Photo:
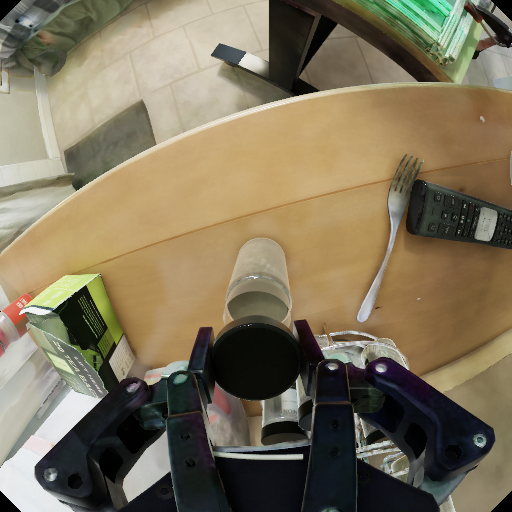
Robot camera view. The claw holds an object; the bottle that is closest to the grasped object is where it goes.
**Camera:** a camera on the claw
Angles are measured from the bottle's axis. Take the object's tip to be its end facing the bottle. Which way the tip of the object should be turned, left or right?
It should be turned to the right.
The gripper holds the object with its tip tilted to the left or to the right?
The tip is tilted to the left.
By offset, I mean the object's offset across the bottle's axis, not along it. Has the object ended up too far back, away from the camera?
Yes
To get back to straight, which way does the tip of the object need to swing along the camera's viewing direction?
Toward the camera
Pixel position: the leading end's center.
[255, 354]
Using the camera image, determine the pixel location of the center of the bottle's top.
[257, 308]
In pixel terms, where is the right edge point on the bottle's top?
[287, 310]
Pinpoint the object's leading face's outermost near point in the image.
[257, 314]
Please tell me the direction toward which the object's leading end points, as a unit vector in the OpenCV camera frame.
[-0.02, -0.08, 1.00]
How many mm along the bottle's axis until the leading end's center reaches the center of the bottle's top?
33.6 mm
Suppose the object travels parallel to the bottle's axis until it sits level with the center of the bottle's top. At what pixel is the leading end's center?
[258, 316]
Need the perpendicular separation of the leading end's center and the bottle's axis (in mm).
6.7
